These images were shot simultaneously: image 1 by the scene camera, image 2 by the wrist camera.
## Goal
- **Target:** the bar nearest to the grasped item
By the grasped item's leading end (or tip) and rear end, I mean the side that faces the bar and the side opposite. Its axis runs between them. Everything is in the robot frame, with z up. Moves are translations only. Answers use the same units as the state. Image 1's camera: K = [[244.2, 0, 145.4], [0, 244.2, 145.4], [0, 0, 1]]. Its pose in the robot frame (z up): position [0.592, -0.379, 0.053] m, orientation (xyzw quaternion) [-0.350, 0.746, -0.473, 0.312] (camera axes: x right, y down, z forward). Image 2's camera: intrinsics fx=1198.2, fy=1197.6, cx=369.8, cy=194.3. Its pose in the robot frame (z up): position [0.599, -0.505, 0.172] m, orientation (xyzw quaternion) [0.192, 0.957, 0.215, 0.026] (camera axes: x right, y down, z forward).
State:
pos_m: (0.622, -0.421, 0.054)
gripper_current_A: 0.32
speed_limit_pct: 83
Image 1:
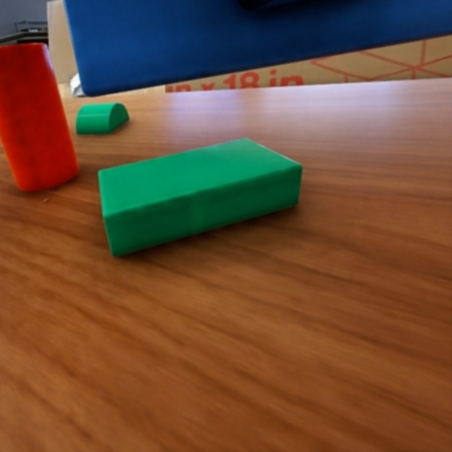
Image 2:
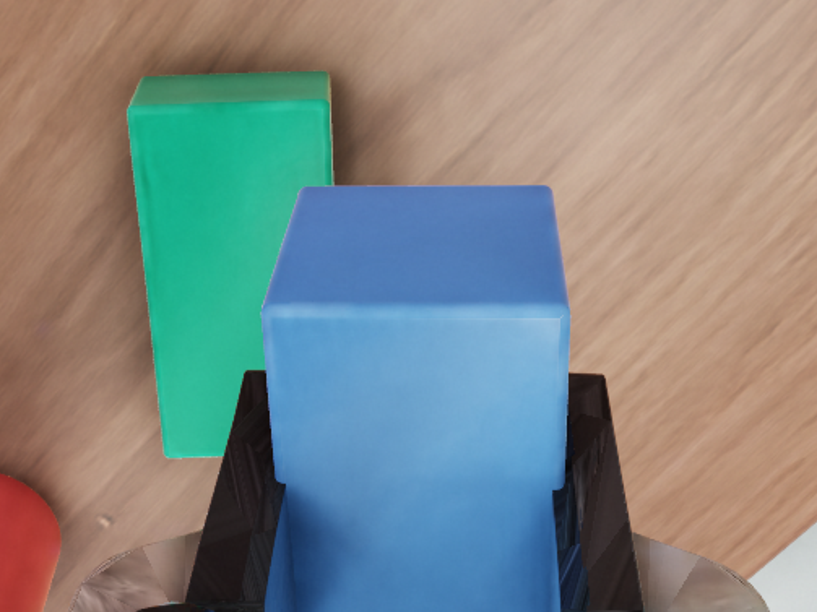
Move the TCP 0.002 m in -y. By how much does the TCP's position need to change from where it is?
(0.000, -0.002, 0.000)
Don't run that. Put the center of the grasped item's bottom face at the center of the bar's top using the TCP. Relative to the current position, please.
(0.025, -0.007, -0.032)
